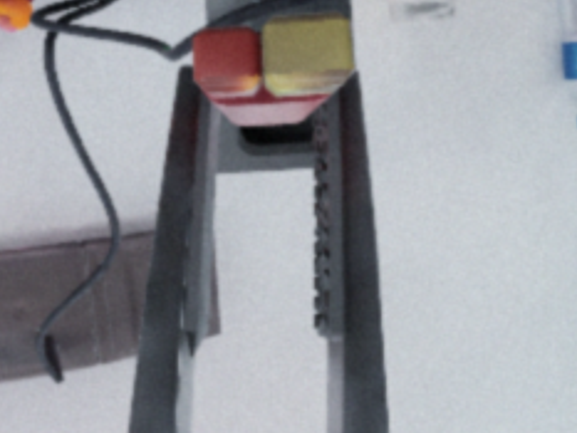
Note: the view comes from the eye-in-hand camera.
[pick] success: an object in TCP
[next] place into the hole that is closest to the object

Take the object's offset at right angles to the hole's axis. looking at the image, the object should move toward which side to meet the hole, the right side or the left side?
the right side

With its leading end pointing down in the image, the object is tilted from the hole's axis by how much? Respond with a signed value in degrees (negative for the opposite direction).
11

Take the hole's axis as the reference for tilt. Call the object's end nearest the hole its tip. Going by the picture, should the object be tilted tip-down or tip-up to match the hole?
tip-up

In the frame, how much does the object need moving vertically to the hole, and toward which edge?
6.9 mm, toward the bottom edge
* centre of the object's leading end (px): (268, 103)
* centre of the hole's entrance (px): (282, 129)
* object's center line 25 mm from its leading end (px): (268, 94)
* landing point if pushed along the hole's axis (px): (268, 102)
